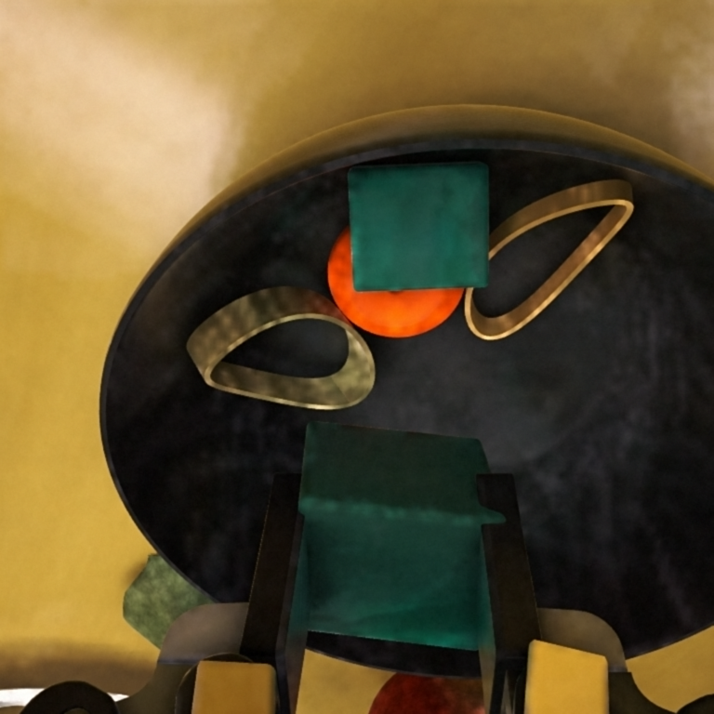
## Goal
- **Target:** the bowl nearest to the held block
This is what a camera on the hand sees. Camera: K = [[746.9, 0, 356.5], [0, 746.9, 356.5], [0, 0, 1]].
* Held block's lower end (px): (386, 487)
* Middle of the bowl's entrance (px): (458, 486)
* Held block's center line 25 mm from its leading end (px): (379, 566)
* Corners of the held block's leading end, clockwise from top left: (304, 417), (482, 436), (463, 553), (299, 534)
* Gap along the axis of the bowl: 1.24 cm
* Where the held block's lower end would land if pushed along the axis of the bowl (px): (389, 446)
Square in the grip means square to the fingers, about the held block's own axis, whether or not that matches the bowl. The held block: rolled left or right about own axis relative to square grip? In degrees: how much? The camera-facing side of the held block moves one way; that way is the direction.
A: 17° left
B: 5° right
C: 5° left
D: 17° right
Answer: B
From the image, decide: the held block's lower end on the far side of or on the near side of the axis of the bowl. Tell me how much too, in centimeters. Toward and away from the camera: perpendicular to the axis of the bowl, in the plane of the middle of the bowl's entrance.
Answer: Near side, 1.27 cm
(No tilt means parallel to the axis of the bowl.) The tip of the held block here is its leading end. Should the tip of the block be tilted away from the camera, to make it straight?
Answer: No
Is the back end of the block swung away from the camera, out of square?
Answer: No
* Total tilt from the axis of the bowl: 13°
